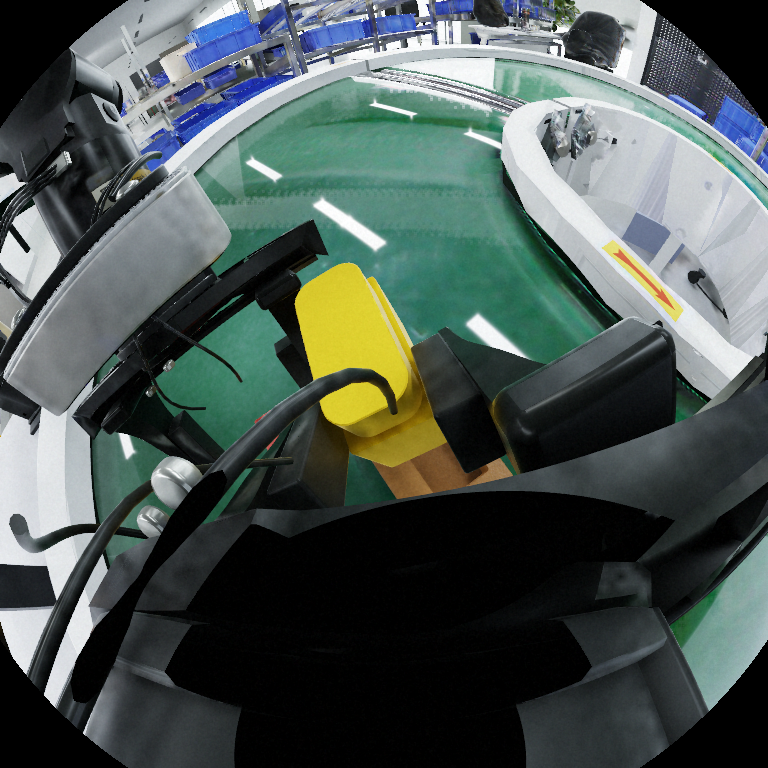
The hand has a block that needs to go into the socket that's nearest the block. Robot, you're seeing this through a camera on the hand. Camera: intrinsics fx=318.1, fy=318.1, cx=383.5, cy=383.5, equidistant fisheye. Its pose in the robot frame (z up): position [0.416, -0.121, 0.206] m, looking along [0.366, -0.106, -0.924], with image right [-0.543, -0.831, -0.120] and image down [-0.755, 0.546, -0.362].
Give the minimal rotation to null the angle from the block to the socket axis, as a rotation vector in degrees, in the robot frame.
[11, -8, 0]

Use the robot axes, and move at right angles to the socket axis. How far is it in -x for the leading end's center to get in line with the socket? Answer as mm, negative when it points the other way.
22

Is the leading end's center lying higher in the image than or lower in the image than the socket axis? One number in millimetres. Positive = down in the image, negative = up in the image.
-16

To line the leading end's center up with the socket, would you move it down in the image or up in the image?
Down

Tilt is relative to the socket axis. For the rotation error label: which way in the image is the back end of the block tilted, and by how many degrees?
Left, 13.4°

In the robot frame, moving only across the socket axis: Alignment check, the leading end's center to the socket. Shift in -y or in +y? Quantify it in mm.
-y, 5 mm

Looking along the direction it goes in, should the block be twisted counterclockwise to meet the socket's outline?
Yes.

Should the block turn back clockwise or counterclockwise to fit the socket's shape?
counterclockwise

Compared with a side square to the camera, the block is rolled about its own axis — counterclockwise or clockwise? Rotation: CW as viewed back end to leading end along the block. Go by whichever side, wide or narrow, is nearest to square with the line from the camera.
Clockwise

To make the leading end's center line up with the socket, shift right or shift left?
Right

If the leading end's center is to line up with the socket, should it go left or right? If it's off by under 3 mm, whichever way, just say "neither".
Right

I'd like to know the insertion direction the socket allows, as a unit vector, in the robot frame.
[0.00, 0.00, -1.00]
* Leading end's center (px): (396, 390)
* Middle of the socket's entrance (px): (432, 440)
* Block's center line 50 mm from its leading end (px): (347, 338)
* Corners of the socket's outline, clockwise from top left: (376, 411), (422, 380), (489, 469), (441, 504)
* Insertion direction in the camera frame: [0.12, 0.36, 0.92]
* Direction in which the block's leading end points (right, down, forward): [0.35, 0.35, 0.87]
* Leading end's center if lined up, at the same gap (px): (434, 422)
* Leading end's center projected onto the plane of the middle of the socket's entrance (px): (402, 414)
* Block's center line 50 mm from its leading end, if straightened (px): (383, 334)
